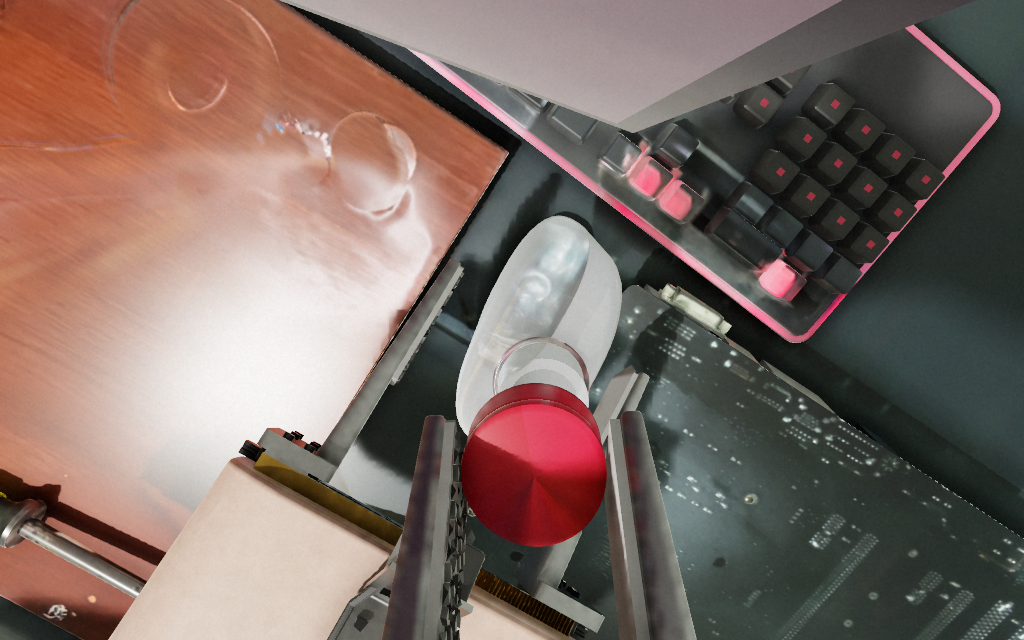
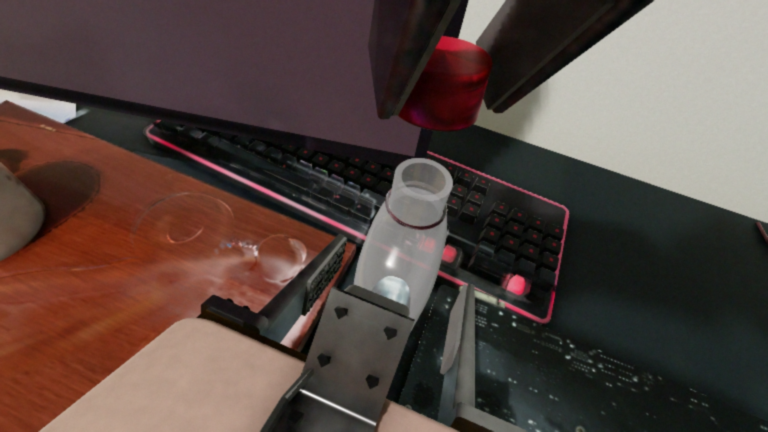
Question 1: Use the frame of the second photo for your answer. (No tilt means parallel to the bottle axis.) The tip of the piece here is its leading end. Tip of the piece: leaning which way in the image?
Right
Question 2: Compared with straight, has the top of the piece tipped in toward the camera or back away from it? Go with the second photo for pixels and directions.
It has tipped 4 degrees back away from the camera.
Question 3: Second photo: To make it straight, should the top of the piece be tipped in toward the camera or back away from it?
It should be tipped 4 degrees in toward the camera.
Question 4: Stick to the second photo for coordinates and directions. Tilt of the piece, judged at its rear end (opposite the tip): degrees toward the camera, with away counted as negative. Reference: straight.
-4°
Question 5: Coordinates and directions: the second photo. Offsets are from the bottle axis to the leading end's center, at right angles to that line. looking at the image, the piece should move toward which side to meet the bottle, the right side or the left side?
the right side
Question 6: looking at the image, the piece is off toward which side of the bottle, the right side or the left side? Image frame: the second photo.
the left side
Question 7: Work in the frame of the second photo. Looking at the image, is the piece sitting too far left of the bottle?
Yes
